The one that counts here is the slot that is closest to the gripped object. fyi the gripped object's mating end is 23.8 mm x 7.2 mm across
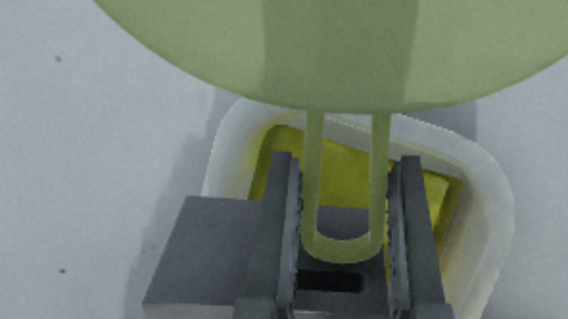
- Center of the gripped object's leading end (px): [341, 256]
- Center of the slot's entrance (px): [322, 280]
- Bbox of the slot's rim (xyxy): [277, 267, 365, 293]
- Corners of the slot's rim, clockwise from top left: [280, 267], [364, 273], [365, 293], [277, 288]
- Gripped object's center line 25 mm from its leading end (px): [344, 195]
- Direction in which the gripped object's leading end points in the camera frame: [-0.04, 0.71, 0.70]
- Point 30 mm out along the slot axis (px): [331, 198]
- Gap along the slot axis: 2 mm
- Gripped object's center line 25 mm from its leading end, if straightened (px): [350, 190]
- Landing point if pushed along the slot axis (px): [340, 260]
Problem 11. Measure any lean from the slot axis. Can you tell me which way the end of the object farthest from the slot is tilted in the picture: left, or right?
Left
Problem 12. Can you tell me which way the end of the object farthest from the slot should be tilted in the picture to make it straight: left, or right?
Right
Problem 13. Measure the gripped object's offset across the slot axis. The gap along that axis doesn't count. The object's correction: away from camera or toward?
Toward the camera.
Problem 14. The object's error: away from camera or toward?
Away from the camera.
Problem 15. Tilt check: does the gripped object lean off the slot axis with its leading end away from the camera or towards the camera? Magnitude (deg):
5.9 deg away
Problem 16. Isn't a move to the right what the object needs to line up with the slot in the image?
No
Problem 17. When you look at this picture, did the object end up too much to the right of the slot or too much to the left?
right
